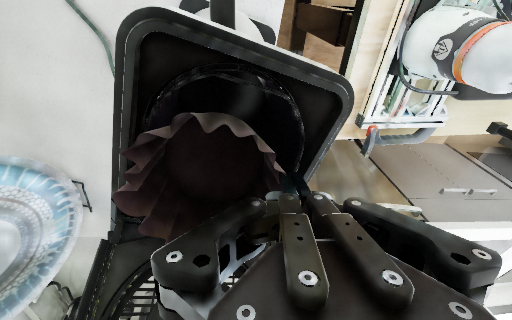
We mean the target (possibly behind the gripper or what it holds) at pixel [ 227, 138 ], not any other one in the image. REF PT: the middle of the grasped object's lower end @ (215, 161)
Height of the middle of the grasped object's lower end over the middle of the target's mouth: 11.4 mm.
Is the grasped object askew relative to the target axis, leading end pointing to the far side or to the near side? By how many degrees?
13 deg to the far side
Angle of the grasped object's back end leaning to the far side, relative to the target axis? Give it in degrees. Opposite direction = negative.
-13
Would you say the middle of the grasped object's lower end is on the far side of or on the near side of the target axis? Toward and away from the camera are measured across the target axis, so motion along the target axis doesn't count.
far side
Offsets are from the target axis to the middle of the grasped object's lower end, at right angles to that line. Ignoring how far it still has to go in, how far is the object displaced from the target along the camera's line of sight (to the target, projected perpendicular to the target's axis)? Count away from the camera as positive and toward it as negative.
+17 mm
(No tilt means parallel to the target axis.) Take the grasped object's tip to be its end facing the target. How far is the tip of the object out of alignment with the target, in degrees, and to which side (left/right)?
2 degrees, right
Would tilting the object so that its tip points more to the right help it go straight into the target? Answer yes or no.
no
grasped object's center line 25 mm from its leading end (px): (213, 173)
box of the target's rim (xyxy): [149, 62, 298, 191]
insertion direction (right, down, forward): [-0.14, -0.59, 0.79]
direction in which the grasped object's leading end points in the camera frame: [-0.11, -0.41, 0.91]
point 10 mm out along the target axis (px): (228, 144)
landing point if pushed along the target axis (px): (215, 154)
